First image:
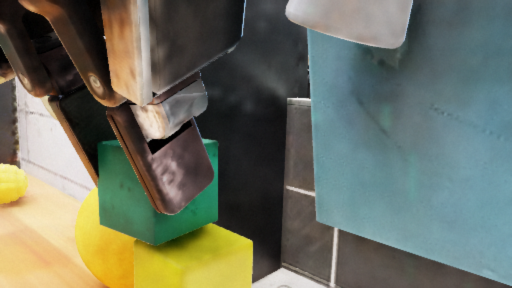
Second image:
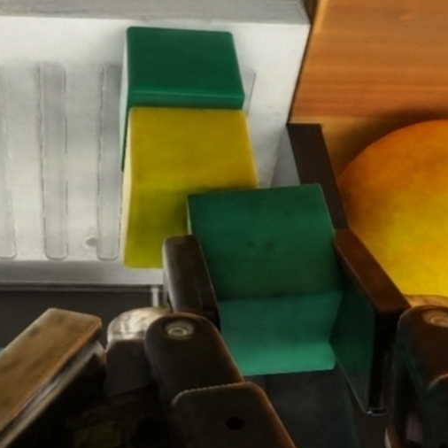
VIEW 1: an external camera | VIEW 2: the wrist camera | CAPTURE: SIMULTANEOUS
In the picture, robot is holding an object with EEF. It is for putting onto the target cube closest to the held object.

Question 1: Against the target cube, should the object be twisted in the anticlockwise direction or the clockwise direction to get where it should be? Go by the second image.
clockwise

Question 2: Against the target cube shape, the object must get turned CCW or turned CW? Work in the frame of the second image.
CW

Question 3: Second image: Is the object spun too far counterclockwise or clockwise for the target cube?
Counterclockwise

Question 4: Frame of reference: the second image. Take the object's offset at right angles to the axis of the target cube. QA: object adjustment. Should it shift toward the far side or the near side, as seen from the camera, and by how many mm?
Far side, 0.9 mm

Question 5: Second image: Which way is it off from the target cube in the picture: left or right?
Right

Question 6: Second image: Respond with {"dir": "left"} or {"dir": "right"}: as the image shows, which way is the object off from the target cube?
{"dir": "right"}
